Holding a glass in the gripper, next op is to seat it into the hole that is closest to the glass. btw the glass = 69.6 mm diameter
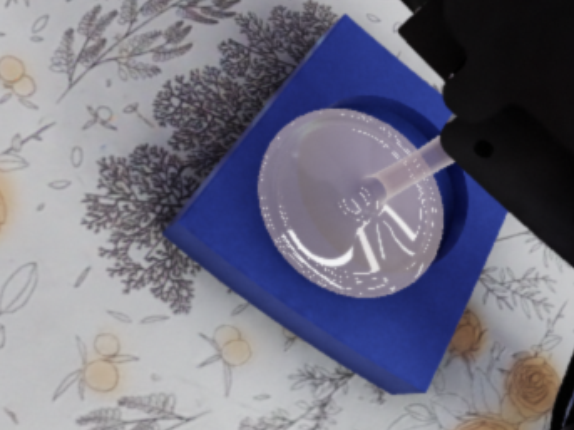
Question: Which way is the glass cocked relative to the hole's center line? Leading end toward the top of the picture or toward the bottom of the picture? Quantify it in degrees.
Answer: 0 degrees
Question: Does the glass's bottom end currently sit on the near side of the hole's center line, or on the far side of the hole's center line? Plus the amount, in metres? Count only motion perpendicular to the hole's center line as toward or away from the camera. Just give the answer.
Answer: near side, 0.020 m
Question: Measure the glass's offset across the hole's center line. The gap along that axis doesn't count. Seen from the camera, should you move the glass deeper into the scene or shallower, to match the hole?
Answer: Deeper
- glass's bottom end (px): (353, 201)
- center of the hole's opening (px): (386, 181)
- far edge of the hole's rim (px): (451, 146)
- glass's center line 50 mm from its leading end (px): (425, 162)
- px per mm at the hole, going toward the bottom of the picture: 2.7
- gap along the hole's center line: 0.006 m
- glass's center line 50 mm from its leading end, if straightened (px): (425, 163)
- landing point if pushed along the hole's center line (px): (345, 205)
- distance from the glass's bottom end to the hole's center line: 0.020 m
